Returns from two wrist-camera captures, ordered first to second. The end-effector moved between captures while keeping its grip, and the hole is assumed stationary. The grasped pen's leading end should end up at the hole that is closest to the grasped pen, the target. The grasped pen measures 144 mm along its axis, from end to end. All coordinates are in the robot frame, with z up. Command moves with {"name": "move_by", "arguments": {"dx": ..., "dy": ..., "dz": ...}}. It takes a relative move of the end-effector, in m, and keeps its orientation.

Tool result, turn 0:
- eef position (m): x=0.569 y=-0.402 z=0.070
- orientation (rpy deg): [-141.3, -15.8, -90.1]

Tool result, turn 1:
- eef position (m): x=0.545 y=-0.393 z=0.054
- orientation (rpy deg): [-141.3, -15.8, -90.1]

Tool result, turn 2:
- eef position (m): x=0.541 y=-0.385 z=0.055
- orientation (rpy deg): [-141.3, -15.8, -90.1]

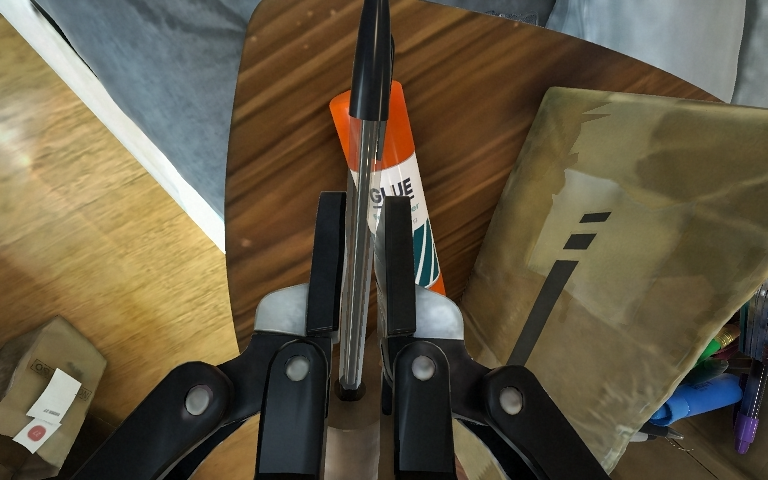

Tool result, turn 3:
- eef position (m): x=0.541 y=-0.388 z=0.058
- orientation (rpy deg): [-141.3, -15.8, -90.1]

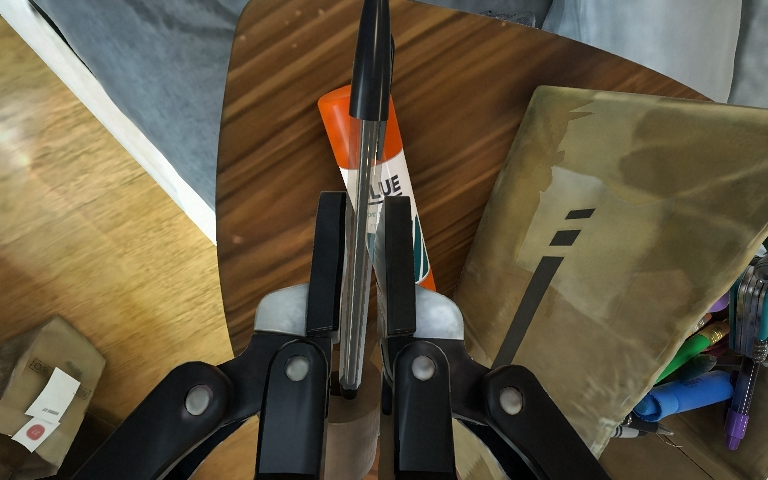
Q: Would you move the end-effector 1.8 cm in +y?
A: {"name": "move_by", "arguments": {"dx": 0.000, "dy": 0.018, "dz": 0.000}}

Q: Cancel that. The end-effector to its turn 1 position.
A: {"name": "move_by", "arguments": {"dx": 0.004, "dy": -0.005, "dz": -0.004}}
